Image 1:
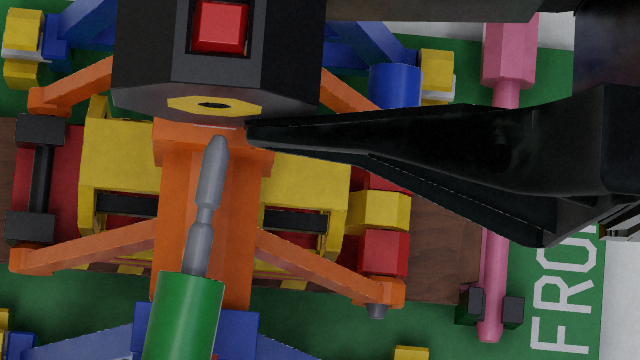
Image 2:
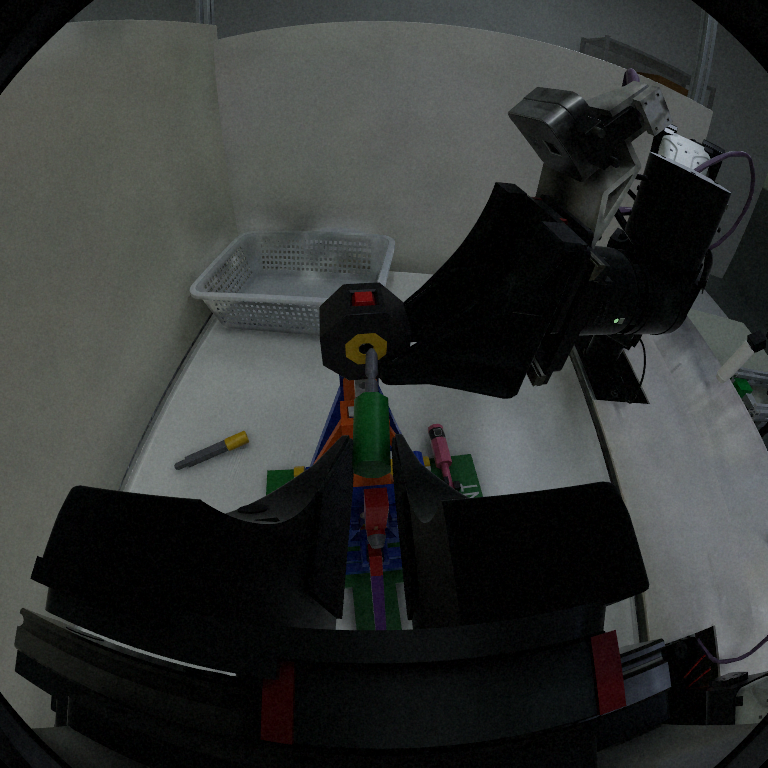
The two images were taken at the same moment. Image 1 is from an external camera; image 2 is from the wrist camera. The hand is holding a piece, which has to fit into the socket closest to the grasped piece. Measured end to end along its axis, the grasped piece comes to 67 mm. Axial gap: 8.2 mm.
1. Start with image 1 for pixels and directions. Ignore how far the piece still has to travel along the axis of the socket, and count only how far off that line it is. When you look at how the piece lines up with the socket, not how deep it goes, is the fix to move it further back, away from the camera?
Yes
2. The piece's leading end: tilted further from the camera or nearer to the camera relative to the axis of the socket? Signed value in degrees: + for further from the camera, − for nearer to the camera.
-1
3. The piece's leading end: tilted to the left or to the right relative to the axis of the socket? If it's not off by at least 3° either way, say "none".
Right
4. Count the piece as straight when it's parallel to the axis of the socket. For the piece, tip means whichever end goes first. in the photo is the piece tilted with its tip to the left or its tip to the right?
right
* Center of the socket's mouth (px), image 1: (214, 106)
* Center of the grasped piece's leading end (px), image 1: (220, 135)
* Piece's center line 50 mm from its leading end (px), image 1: (178, 349)
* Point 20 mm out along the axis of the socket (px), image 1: (208, 190)
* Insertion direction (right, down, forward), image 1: [0.07, -0.99, 0.16]
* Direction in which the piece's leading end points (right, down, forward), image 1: [0.18, -0.97, 0.14]
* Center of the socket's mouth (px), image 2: (366, 349)
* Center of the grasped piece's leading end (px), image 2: (371, 349)
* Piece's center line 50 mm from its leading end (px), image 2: (371, 433)
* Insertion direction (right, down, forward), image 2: [-0.14, -0.74, 0.65]
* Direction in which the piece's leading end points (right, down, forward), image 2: [-0.02, -0.76, 0.65]
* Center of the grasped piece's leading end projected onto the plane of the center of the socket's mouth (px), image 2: (369, 339)
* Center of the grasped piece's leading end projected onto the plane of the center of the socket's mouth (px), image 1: (222, 100)
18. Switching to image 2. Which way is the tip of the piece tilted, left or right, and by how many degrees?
Right, 7 degrees
